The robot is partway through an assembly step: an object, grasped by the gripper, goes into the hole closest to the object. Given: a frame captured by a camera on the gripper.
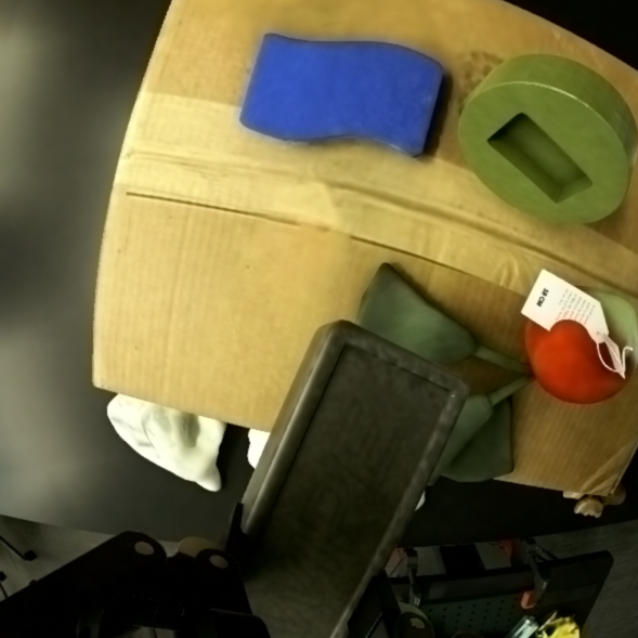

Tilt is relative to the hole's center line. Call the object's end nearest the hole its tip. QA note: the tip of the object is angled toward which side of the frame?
Left
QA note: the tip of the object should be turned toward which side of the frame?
Right
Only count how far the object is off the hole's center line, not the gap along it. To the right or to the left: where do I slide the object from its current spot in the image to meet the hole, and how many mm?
To the right, 14.8 mm
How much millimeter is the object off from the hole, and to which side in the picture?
14.8 mm to the left
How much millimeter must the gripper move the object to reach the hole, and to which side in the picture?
14.8 mm to the right
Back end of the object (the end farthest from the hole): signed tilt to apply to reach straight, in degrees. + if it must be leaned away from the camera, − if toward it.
-8°
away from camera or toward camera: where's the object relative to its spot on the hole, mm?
toward camera, 18.7 mm
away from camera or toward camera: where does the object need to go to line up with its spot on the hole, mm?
away from camera, 18.7 mm
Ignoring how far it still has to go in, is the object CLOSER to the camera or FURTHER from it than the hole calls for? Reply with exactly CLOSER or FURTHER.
CLOSER
